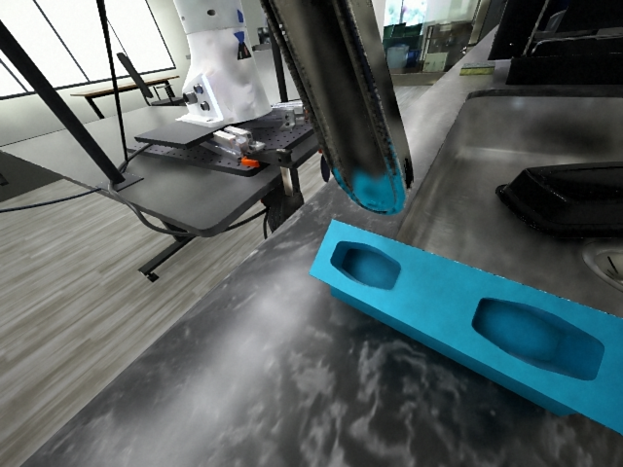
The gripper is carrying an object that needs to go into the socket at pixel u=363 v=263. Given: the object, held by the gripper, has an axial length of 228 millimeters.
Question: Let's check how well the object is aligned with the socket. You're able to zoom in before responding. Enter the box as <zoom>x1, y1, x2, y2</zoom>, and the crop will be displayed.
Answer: <zoom>210, 0, 570, 360</zoom>
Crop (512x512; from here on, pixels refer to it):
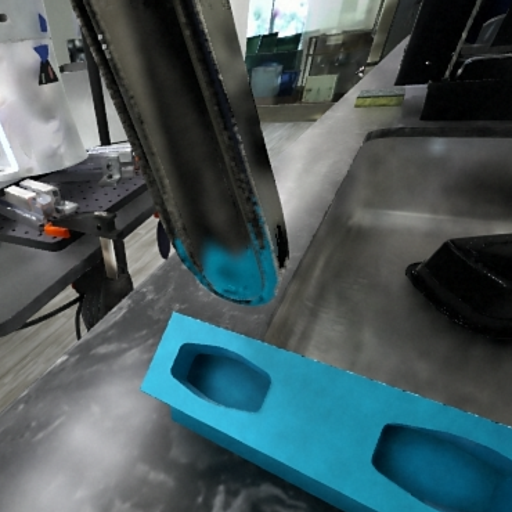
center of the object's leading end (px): [242, 292]
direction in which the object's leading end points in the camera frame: [0.42, 0.31, 0.85]
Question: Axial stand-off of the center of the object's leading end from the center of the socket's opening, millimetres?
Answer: Unclear from nearly end-on: probably 3 to 14 mm. A side view would help.
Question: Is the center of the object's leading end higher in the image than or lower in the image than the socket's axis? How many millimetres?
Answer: higher, 18 mm
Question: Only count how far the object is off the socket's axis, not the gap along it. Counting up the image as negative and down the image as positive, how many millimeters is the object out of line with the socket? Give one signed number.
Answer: -18 mm
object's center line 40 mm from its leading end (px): [198, 160]
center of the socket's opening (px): [217, 375]
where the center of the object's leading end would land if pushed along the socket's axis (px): [246, 308]
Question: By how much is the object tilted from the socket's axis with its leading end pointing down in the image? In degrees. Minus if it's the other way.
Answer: 4
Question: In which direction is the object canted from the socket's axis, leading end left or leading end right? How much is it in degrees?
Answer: right, 1°
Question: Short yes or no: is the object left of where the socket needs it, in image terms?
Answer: No
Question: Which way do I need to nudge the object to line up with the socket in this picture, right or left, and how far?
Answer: Left, 9 mm
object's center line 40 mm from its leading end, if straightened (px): [207, 175]
